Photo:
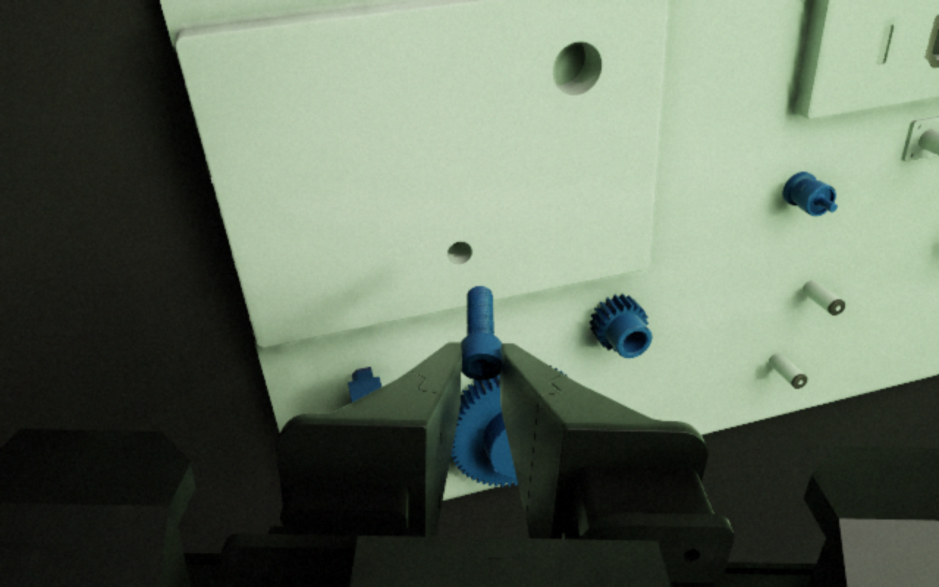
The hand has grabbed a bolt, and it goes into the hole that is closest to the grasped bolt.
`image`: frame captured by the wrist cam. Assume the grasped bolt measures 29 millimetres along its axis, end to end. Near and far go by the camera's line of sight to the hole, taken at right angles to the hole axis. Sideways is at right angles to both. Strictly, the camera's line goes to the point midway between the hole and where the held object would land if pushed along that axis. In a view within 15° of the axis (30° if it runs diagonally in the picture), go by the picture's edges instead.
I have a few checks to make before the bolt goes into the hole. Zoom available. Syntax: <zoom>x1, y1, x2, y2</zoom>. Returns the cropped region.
<zoom>380, 160, 600, 380</zoom>
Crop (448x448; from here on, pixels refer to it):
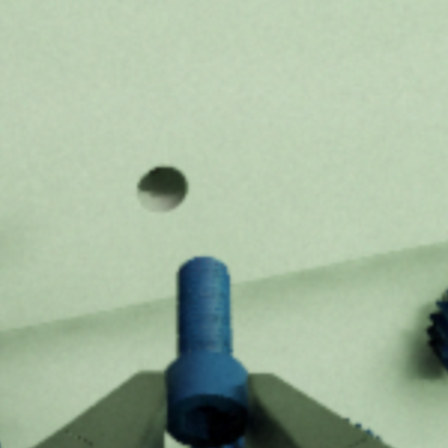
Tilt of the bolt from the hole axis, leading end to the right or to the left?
Right
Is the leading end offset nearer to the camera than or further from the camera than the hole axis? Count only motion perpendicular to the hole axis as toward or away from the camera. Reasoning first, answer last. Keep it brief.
Leading end at [203, 274], hole at [162, 190]
Gap along the axis ≈ 33.5 mm
Pushed straight in, it lands at [150, 178]
Its miss has a component of 16.1 px nearer to the camera
Scale that way ≈ 4.99 px/mm
Offset = 16.1 / 4.99 = 3.2 mm
Final answer: Nearer
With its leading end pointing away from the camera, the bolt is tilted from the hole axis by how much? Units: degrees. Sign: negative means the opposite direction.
-9
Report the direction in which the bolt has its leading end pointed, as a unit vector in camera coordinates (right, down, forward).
[-0.01, -0.72, 0.69]
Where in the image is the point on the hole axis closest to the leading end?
[215, 287]
